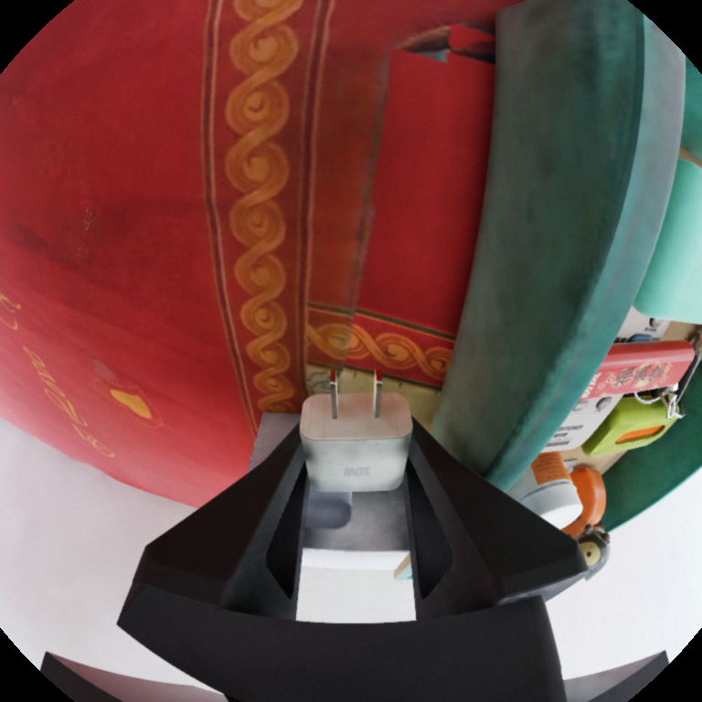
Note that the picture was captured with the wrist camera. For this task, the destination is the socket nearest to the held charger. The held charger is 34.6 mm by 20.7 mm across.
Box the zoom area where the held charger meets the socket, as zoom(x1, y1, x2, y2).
zoom(170, 300, 490, 620)
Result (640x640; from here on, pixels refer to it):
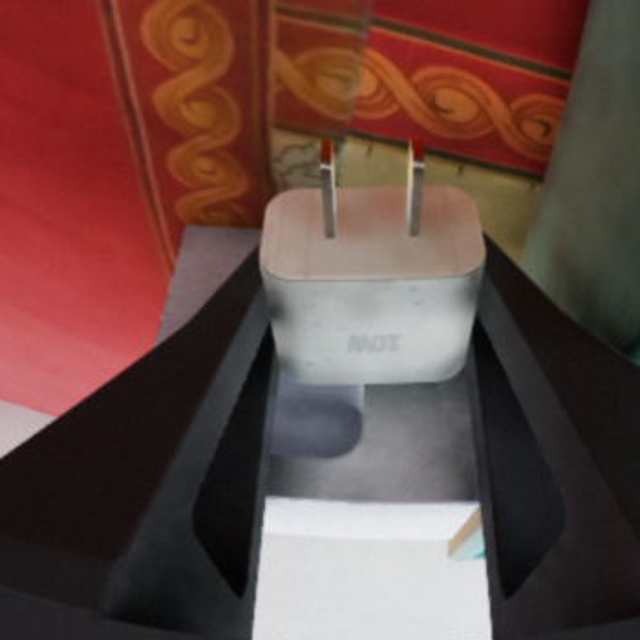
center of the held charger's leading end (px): [371, 340]
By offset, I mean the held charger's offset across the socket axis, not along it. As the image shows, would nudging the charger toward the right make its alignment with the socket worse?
Yes
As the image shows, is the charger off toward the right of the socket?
Yes
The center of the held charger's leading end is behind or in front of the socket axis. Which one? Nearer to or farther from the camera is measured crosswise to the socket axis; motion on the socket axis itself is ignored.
behind
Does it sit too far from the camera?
Yes.
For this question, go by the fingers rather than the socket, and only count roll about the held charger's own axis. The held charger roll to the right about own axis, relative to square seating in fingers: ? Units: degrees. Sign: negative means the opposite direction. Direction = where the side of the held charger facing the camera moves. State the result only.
1.3
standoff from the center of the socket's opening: 5.4 mm
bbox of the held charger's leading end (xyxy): [279, 297, 464, 387]
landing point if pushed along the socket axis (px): [372, 352]
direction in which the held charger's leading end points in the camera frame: [0.01, 0.84, 0.54]
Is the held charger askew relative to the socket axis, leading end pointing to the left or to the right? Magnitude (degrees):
left, 2.4°
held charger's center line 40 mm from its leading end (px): [371, 181]
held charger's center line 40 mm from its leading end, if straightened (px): [369, 212]
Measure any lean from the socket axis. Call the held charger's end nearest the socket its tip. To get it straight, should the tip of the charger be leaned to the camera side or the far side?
Lean it 8.6° to the far side.
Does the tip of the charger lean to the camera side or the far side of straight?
It leans to the camera side, by 8.6°.
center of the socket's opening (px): [269, 401]
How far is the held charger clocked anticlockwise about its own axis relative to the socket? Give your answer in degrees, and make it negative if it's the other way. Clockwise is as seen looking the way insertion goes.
3.4
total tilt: 8.9°
